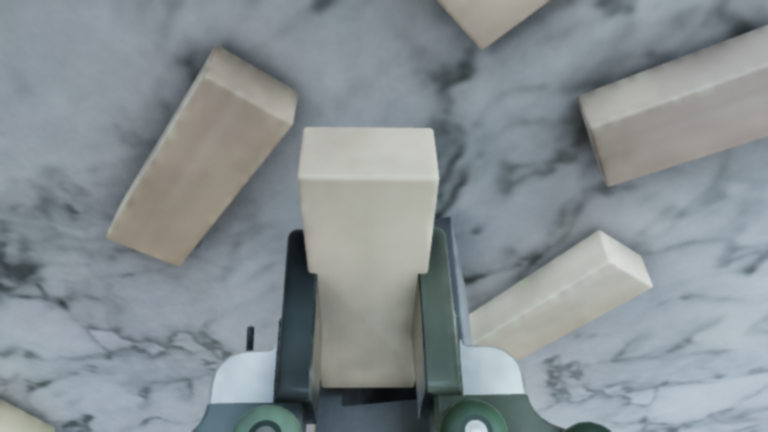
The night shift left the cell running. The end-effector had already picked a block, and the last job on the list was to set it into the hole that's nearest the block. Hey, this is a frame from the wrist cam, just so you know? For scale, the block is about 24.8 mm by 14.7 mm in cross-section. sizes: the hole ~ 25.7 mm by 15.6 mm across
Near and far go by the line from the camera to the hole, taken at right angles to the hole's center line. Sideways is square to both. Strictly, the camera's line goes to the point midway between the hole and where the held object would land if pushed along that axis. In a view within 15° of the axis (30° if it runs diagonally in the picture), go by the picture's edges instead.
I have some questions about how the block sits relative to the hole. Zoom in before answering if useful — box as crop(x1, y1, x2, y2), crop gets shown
crop(180, 92, 520, 432)
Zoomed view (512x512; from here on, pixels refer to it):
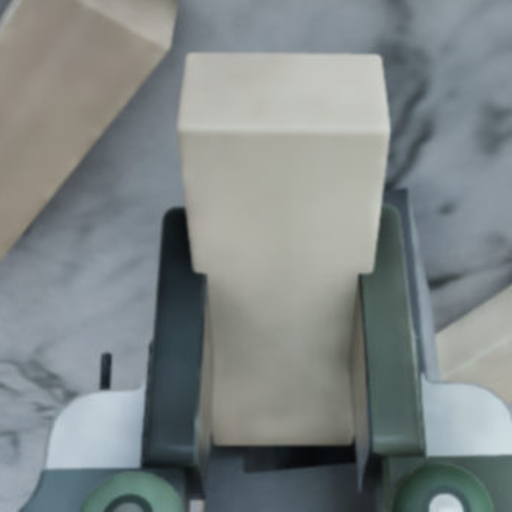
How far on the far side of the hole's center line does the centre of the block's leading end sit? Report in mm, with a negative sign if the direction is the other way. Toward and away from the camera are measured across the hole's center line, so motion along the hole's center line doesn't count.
1.8
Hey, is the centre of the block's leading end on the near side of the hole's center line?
no
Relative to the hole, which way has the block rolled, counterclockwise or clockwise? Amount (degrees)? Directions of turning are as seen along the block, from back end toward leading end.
counterclockwise, 1 degree
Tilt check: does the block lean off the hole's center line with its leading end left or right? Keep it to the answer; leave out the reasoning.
left
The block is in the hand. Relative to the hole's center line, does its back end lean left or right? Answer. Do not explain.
right
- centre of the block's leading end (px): (282, 410)
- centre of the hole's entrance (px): (310, 427)
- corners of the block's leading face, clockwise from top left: (217, 375), (348, 375), (352, 447), (212, 447)
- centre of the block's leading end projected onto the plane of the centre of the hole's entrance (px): (291, 427)
